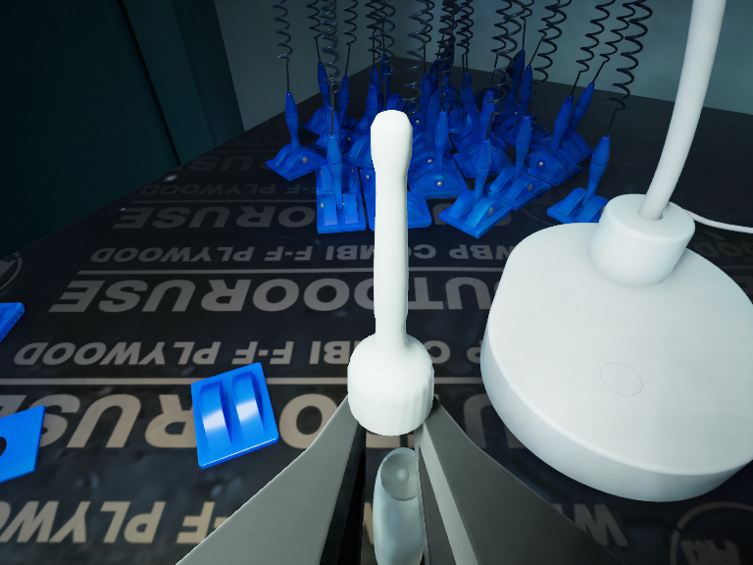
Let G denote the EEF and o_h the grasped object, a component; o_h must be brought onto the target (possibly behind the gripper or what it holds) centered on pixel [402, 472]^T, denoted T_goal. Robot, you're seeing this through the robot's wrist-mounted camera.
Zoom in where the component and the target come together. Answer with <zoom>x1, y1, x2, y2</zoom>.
<zoom>240, 265, 540, 565</zoom>
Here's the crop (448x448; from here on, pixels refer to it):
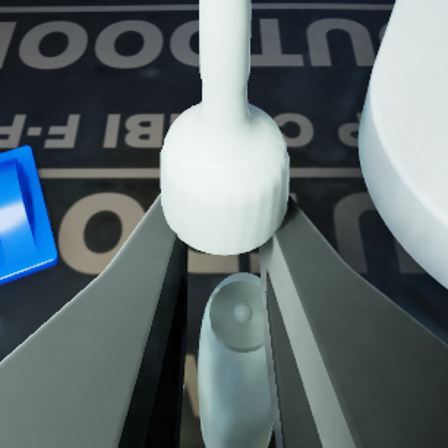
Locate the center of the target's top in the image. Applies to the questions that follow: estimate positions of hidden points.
[243, 309]
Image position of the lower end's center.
[224, 197]
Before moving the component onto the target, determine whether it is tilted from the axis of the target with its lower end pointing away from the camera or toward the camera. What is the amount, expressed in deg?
Toward, 1.7°
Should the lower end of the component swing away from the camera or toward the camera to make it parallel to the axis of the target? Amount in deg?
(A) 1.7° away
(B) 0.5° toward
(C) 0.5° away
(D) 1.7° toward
A
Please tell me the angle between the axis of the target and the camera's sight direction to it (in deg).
23.0°
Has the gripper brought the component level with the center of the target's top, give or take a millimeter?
No
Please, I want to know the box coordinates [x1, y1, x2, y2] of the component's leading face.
[161, 146, 288, 256]
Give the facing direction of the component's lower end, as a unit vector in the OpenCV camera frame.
[0.02, 0.75, 0.66]
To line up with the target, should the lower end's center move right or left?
Right
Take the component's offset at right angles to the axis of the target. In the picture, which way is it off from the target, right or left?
left
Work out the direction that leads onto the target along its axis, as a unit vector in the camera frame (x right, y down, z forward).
[0.02, 0.73, 0.69]
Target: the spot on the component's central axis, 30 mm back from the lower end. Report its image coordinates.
[225, 45]
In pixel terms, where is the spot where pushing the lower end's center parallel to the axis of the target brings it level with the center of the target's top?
[223, 332]
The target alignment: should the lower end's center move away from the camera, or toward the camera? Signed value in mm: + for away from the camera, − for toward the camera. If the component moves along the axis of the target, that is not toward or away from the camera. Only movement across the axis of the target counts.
4.6
